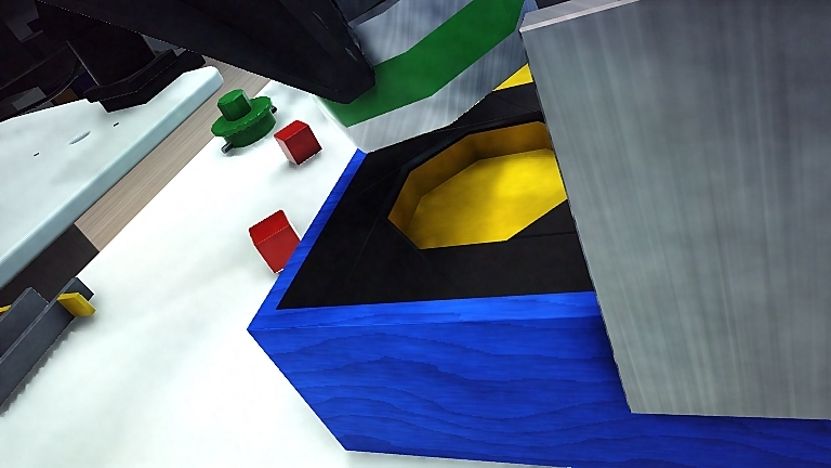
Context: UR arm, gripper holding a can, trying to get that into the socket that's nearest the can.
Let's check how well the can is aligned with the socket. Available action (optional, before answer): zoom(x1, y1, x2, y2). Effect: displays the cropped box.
zoom(250, 0, 650, 400)
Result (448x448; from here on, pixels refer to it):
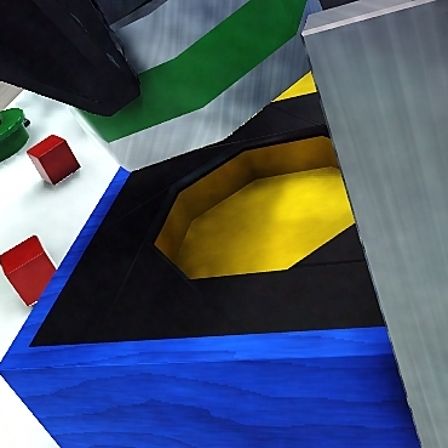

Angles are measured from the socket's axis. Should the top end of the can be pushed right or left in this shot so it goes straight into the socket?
Right.

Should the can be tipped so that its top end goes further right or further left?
right
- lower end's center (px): [207, 87]
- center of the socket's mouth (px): [260, 194]
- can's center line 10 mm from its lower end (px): [178, 36]
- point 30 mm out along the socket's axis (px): [205, 52]
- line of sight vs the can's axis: 70 degrees
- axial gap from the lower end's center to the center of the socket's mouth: 24.8 mm
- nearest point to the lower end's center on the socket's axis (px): [216, 79]
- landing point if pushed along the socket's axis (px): [252, 201]
